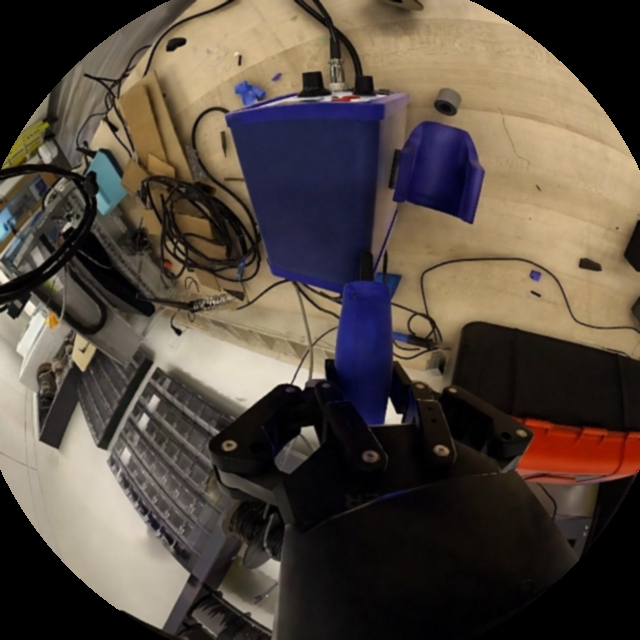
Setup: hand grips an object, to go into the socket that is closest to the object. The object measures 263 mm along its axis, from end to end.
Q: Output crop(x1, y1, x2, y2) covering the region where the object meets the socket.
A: crop(240, 60, 530, 350)
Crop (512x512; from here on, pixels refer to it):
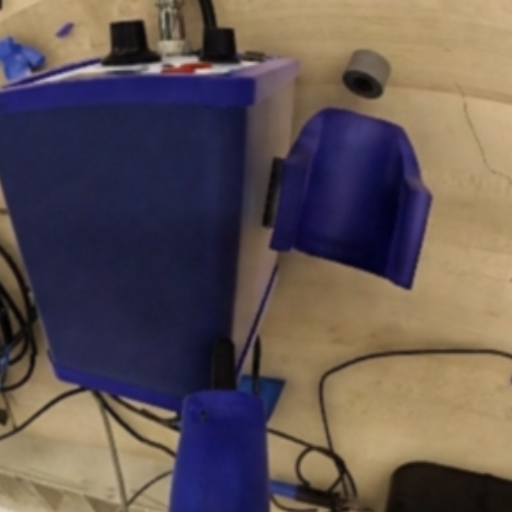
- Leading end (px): (224, 339)
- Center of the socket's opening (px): (362, 84)
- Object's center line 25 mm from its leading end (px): (223, 402)
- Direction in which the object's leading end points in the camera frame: [0.06, -0.99, 0.08]
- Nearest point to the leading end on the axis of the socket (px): (242, 348)
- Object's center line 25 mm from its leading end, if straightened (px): (196, 397)
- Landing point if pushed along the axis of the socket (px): (343, 83)

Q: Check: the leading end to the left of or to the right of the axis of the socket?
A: Left

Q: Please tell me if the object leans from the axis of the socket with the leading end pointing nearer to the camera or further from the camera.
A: Further

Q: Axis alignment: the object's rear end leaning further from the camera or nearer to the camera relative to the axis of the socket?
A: Nearer

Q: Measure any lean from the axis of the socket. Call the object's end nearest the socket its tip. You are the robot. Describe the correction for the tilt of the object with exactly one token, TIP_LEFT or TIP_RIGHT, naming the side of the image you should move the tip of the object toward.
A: TIP_RIGHT

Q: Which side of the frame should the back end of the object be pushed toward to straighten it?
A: Left

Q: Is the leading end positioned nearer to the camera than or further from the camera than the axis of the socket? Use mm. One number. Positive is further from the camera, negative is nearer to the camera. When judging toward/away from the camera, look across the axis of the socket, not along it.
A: 5.6
